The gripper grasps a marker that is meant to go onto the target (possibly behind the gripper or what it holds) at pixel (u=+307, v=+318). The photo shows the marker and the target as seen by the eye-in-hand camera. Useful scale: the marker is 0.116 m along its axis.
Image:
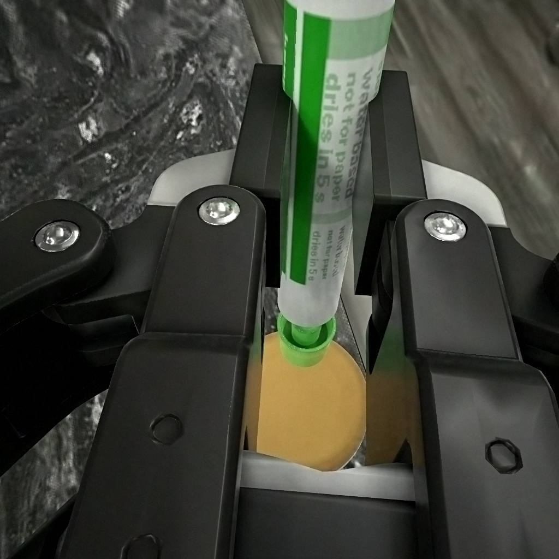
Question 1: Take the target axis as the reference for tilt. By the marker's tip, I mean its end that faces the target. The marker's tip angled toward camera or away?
toward

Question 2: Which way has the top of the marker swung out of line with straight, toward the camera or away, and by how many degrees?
Away from the camera, 14°
